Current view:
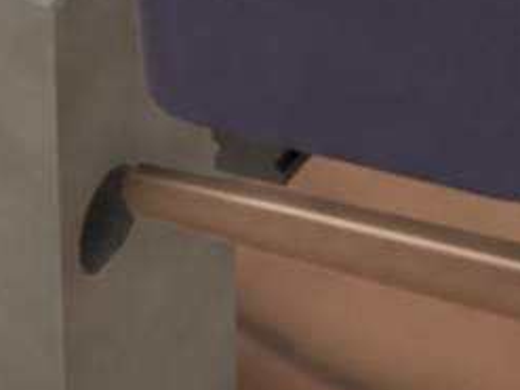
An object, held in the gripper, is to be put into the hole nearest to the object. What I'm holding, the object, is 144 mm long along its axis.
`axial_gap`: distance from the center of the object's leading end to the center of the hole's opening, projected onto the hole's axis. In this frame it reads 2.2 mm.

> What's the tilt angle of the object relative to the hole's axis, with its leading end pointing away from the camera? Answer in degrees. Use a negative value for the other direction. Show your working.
If it were straight, the object would be seen about 67° from end-on
It's seen about 63° from end-on
Its back end leans 67 - 63 = 4° closer to the camera, so its leading end points farther from the camera
=> 4
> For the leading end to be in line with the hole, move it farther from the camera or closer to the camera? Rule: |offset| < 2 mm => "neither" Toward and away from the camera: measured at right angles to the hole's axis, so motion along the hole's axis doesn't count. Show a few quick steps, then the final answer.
Leading end at x=127, y=185, hole at x=109, y=218
Gap along the axis ≈ 2.2 mm
Pushed straight in, it lands at x=110, y=179
Its miss has a component of 13.0 px closer to the camera
Scale that way ≈ 3.57 px/mm
Offset = 13.0 / 3.57 = 3.6 mm
=> Farther
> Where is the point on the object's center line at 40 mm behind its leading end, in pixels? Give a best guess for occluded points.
x=455, y=266
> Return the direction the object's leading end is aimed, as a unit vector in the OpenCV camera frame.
[-0.86, -0.21, 0.47]
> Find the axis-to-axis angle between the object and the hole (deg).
7 degrees
